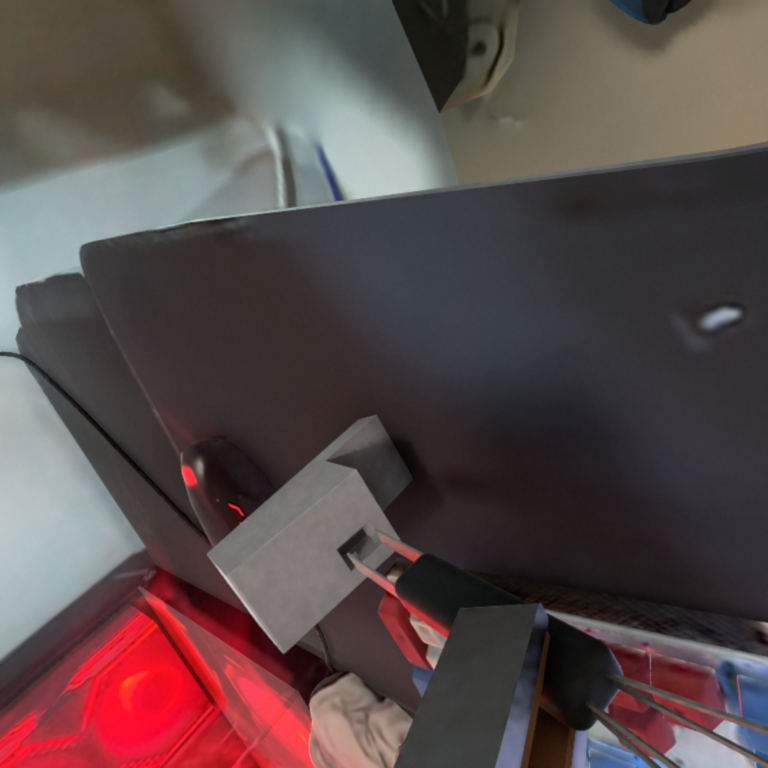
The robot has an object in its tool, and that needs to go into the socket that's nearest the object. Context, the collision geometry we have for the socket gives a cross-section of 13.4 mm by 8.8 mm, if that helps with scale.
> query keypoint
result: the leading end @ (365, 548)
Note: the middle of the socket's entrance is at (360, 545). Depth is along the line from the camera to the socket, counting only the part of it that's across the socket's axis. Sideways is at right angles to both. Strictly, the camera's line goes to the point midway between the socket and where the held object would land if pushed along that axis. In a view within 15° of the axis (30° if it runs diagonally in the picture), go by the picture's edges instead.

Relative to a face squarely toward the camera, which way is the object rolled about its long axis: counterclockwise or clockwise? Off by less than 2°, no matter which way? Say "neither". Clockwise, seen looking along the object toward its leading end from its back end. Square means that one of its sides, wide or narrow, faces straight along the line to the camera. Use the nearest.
clockwise
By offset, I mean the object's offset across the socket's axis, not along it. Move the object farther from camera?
Yes
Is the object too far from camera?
No
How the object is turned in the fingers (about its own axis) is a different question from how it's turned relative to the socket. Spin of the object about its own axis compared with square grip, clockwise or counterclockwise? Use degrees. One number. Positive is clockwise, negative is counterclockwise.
-3
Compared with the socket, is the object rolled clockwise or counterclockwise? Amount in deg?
2° counterclockwise
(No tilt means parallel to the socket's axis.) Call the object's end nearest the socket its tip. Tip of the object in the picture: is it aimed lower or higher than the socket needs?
higher
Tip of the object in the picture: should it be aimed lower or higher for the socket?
lower
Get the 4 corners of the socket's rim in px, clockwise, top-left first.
(336, 549), (369, 520), (383, 542), (351, 571)
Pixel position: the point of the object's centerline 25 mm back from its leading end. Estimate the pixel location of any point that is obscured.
(411, 576)
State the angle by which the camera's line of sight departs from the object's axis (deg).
31
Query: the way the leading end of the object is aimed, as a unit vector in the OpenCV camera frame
[-0.47, -0.02, 0.88]
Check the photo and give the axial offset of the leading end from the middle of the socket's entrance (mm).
15.4
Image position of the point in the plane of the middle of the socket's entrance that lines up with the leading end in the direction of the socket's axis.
(342, 536)
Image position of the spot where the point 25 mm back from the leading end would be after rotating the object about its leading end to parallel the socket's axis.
(413, 572)
